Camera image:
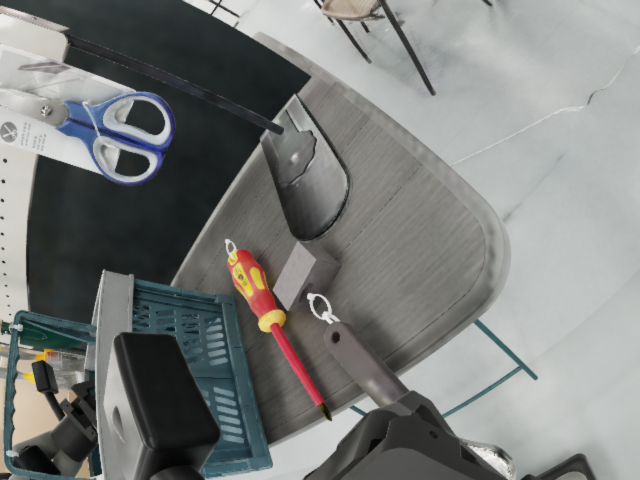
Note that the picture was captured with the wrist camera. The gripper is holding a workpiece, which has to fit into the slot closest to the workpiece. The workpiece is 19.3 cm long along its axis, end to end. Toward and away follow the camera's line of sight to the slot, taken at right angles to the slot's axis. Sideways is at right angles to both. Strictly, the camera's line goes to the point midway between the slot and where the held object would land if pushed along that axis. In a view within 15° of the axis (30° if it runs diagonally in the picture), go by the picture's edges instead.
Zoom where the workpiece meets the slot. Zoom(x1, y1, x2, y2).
zoom(280, 250, 380, 350)
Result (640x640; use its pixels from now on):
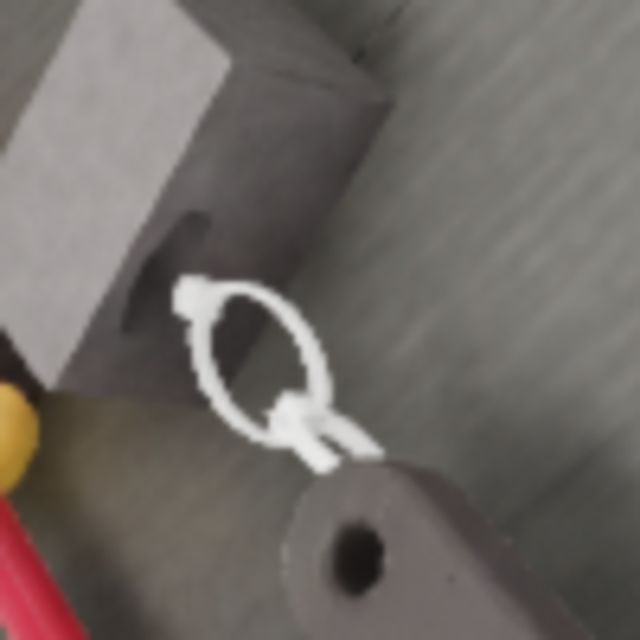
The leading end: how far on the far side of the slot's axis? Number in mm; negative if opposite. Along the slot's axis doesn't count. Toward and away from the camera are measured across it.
1.7
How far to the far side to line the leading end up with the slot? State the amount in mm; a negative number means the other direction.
-1.7
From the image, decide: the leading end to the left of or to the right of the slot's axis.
Right
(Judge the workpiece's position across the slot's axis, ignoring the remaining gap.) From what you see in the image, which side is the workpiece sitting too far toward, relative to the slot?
The right
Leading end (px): (185, 281)
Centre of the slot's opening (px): (165, 274)
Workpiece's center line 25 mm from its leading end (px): (297, 408)
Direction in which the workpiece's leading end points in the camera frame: [-0.51, -0.44, 0.74]
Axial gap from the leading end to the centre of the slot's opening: 1.3 mm
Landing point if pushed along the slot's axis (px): (179, 275)
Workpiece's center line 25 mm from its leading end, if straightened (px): (295, 411)
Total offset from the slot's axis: 2.2 mm
